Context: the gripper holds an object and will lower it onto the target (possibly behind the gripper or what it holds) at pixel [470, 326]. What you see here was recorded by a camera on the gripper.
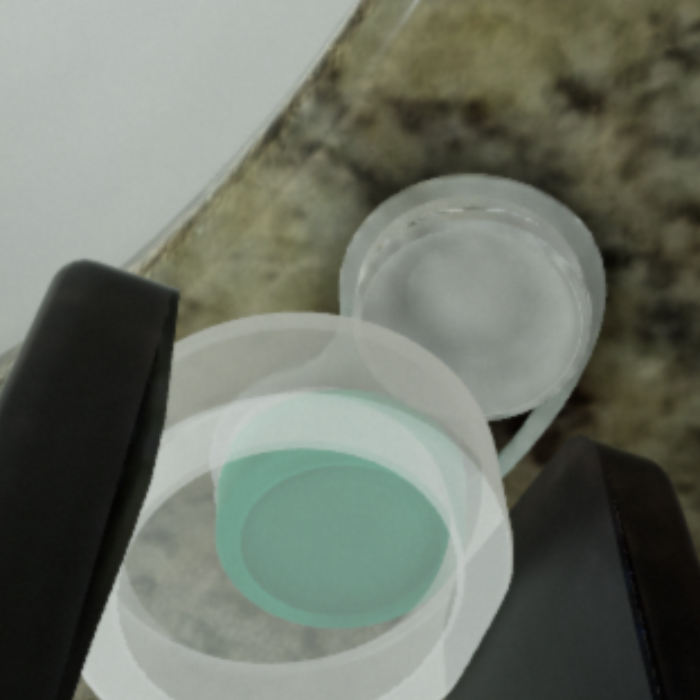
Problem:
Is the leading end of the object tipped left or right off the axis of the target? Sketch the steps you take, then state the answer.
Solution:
Leading end at x=289, y=502
10 mm back along its center line: x=291, y=607
If it were straight, that would be at x=261, y=618
The difference has a component of 29.2 px right
At about 15.46 px/mm, that's 29.2 / 15.46 = 1.9 mm
Its back end leans asin(1.9 / 10) = 11° that way, so its leading end points left
=> Left
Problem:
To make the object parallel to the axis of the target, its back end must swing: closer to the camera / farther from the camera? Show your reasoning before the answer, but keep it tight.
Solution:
If it were straight, the object would be seen about 45° from end-on
It's seen about 39° from end-on
Its back end leans 45 - 39 = 6° closer to the camera, so its leading end points farther from the camera
=> Farther
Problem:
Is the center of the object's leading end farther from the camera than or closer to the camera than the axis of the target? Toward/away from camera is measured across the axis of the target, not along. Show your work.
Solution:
Leading end at x=289, y=502, target at x=470, y=326
Gap along the axis ≈ 36.9 mm
Pushed straight on, it lands at x=348, y=252
Its miss has a component of 59.8 px closer to the camera
Scale that way ≈ 7.7 px/mm
Offset = 59.8 / 7.7 = 7.8 mm
=> Closer
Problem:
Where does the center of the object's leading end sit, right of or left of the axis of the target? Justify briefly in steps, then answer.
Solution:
Leading end at x=289, y=502, target at x=470, y=326
Gap along the axis ≈ 36.9 mm
Pushed straight on, it lands at x=348, y=252
Its miss has a component of 129.5 px left
Scale that way ≈ 8.95 px/mm
Offset = 129.5 / 8.95 = 14.5 mm
=> Left
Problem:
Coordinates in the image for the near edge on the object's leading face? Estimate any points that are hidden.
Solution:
x=299, y=309
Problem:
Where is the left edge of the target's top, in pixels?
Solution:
x=351, y=312
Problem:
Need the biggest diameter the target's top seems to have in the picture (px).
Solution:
240
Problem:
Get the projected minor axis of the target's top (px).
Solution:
203
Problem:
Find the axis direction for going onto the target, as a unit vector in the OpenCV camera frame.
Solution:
[0.07, -0.36, 0.93]
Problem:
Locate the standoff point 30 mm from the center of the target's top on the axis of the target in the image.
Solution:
x=470, y=533
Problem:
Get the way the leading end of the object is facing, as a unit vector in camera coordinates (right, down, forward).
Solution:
[-0.13, -0.27, 0.95]
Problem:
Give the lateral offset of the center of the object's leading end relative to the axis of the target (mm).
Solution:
16.4
